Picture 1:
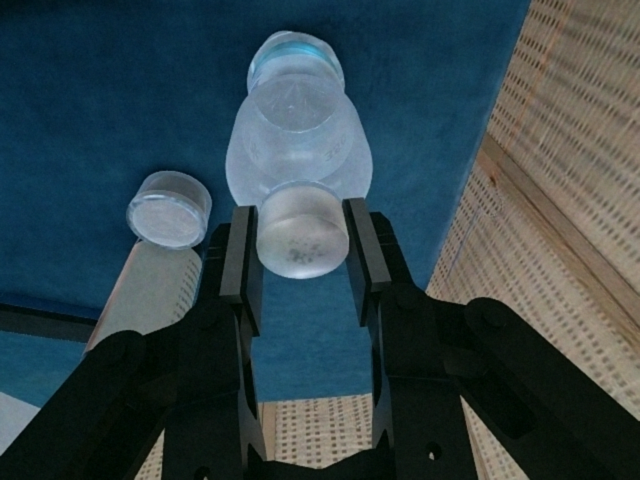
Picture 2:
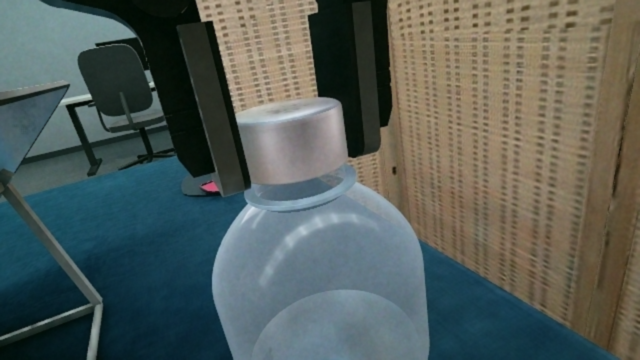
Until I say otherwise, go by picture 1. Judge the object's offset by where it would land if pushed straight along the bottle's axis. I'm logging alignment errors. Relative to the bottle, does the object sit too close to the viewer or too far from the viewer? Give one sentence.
It sits too close to the viewer.
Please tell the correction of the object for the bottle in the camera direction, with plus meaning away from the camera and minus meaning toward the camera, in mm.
+2 mm
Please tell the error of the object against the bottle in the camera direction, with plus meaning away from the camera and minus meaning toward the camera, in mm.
-2 mm
